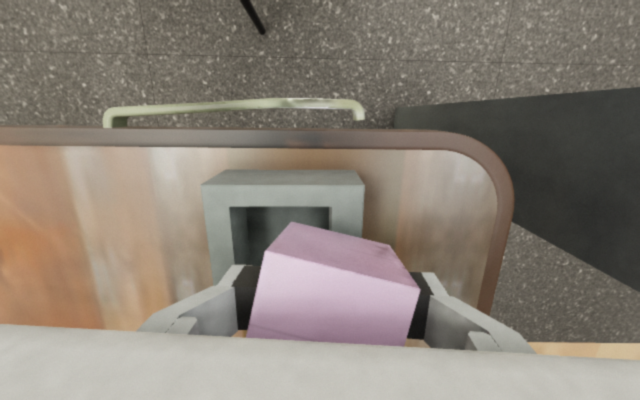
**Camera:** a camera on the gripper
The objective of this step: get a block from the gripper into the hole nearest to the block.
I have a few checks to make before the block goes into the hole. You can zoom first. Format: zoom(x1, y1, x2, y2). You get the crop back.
zoom(160, 70, 490, 400)
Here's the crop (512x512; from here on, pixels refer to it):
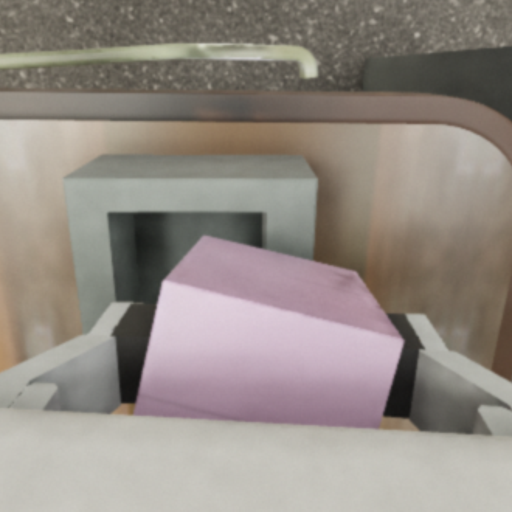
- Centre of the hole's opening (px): (189, 283)
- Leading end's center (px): (261, 326)
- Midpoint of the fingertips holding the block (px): (265, 329)
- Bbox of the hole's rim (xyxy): [106, 211, 266, 348]
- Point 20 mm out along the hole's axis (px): (181, 317)
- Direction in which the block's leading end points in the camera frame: [0.06, -0.10, 0.99]
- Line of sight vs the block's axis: 23 degrees
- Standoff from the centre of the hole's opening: 9.8 mm
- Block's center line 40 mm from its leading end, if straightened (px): (267, 429)
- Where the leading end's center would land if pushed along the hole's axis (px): (260, 309)
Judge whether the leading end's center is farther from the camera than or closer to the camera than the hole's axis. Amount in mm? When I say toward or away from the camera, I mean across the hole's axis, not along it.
Farther, 7.9 mm
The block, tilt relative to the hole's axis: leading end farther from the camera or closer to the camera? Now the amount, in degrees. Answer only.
Farther, 11 degrees
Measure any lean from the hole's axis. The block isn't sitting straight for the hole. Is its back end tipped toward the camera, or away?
Toward
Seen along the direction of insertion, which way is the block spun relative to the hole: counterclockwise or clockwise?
It's spun clockwise.
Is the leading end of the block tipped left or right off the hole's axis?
Right
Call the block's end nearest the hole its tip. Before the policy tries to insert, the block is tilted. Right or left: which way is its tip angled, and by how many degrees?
Right, 5 degrees
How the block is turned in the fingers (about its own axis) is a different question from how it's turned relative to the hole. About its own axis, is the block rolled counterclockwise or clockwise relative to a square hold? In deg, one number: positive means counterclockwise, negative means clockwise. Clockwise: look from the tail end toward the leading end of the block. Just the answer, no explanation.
-12
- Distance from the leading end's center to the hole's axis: 25.6 mm
